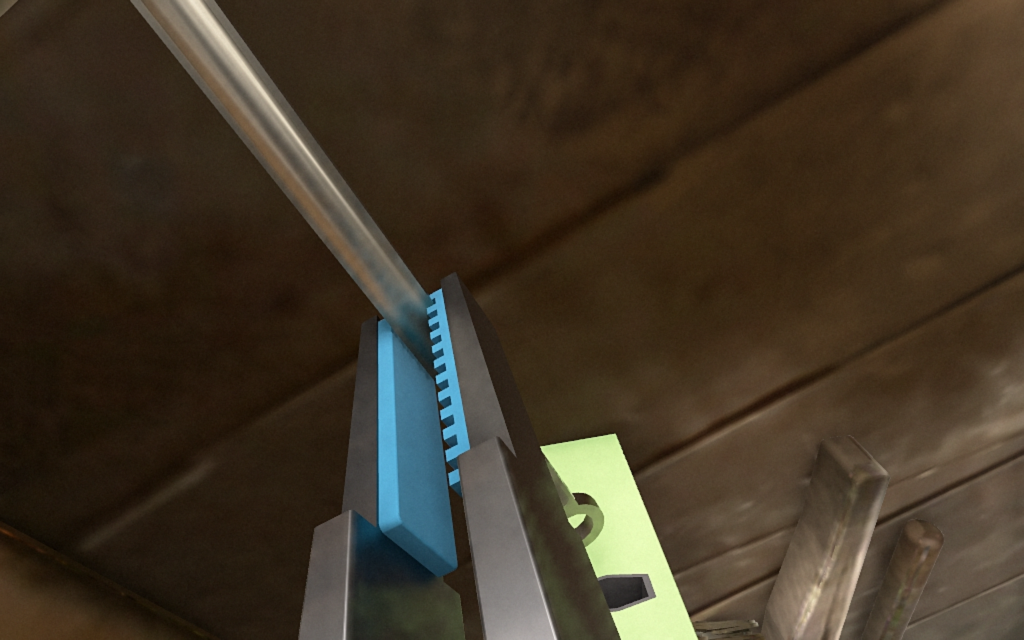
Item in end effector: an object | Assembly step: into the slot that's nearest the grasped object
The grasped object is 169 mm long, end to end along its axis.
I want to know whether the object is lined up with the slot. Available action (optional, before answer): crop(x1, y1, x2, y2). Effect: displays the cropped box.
crop(500, 440, 700, 640)
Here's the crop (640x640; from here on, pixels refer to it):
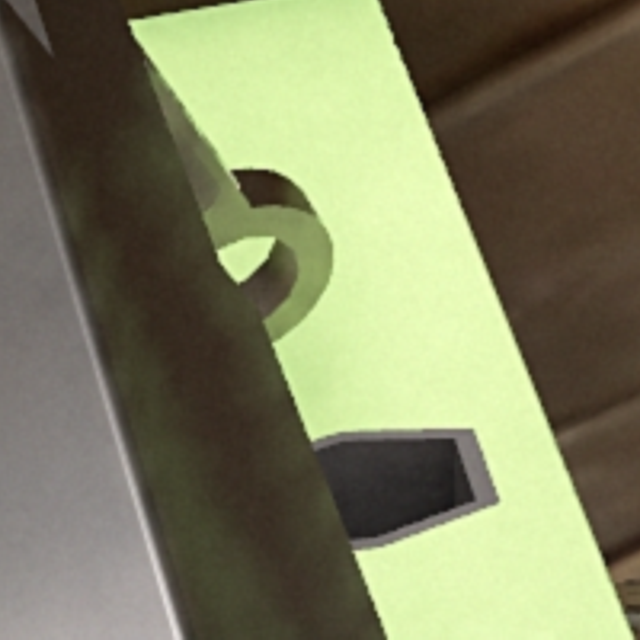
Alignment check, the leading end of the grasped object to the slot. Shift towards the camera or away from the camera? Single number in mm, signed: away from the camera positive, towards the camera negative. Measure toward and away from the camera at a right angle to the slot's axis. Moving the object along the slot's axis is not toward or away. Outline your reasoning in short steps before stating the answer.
Leading end at [269, 318], slot at [357, 488]
Gap along the axis ≈ 17.0 mm
Pushed straight in, it lands at [280, 441]
Its miss has a component of 47.7 px away from the camera
Scale that way ≈ 10.47 px/mm
Offset = 47.7 / 10.47 = 4.6 mm
Answer: -4.6
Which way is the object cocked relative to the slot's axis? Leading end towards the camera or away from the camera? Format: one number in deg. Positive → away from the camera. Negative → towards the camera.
6
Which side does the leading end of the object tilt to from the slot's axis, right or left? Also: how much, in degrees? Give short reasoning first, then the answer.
Leading end at [269, 318]
10 mm back along its center line: [222, 256]
If it were straight, that would be at [263, 240]
The difference has a component of 41.6 px left
At about 12.24 px/mm, that's 41.6 / 12.24 = 3.4 mm
Its rear end leans asin(3.4 / 10) = 20° that way, so its leading end points right
Answer: 20° right
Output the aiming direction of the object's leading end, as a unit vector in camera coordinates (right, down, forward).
[0.46, 0.72, 0.53]
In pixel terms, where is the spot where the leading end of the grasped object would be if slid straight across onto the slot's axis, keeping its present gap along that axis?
[351, 364]
